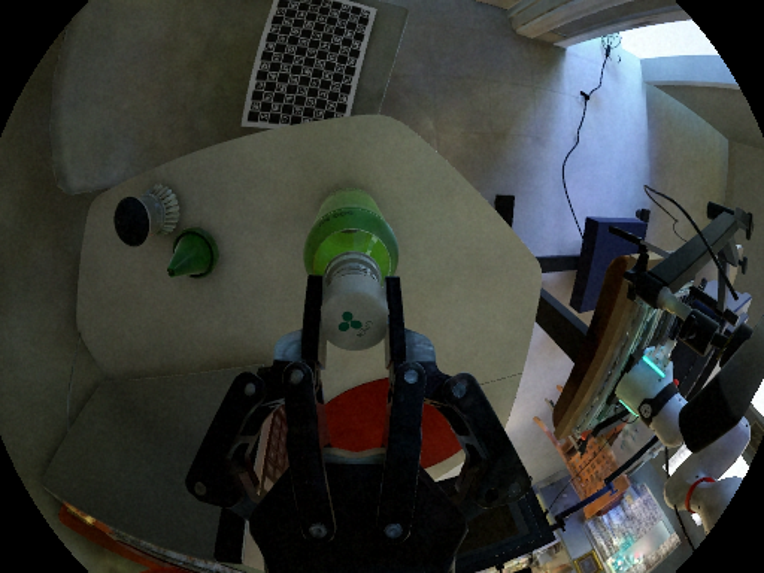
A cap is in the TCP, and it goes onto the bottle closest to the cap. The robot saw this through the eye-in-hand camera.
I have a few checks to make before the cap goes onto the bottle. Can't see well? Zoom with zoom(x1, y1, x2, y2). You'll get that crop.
zoom(290, 210, 440, 360)
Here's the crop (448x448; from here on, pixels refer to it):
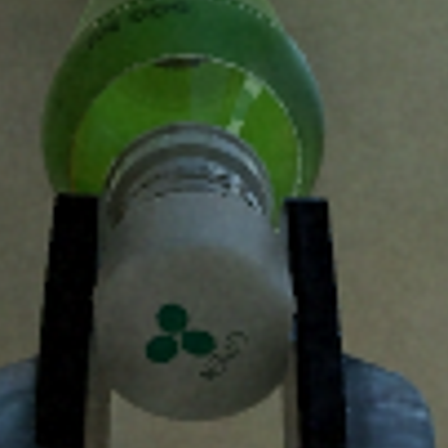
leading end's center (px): (195, 278)
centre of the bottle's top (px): (190, 254)
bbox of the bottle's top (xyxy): [117, 187, 263, 317]
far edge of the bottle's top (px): (195, 318)
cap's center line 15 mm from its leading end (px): (192, 331)
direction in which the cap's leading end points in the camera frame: [-0.06, -0.43, 0.90]
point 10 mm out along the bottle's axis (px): (192, 284)
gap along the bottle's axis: 12.1 mm
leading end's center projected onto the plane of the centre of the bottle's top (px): (192, 242)
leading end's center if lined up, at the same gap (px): (193, 291)
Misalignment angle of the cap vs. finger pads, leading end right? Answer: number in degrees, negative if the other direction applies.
0
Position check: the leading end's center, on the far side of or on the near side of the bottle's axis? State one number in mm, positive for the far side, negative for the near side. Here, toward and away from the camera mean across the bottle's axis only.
-2.2
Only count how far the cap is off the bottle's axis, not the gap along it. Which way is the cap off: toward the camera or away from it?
Toward the camera, 2.2 mm.
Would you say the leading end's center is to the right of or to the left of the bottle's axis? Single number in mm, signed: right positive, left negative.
0.4
